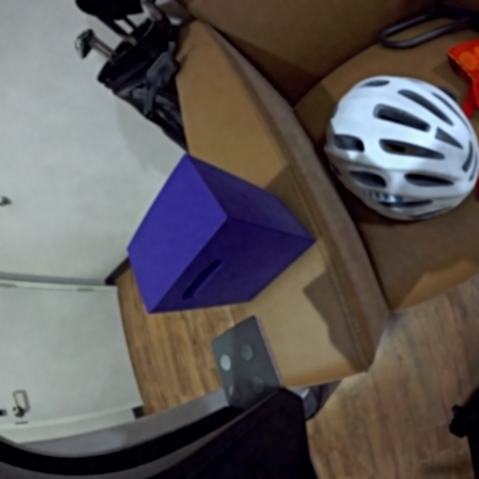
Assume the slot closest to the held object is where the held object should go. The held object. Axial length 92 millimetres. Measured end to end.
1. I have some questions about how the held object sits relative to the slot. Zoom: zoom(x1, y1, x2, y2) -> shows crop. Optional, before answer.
zoom(120, 230, 330, 440)
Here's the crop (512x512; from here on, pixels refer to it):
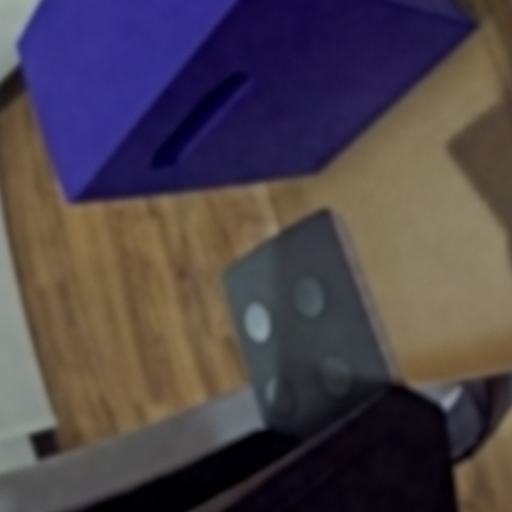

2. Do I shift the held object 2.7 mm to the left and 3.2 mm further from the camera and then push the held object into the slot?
No. That move goes the wrong way. Swing the held object's tail end 11° to the right and 6° further from the camera, pivoting on its leading end. Move the held object 2.7 mm to the left and 3.2 mm nearer to the camera. Then slide it straight in.
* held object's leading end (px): [275, 242]
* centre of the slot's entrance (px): [197, 124]
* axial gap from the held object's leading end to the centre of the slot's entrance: 28.6 mm
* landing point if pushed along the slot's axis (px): [211, 125]
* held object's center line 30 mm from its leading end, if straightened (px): [353, 376]
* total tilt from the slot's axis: 13°
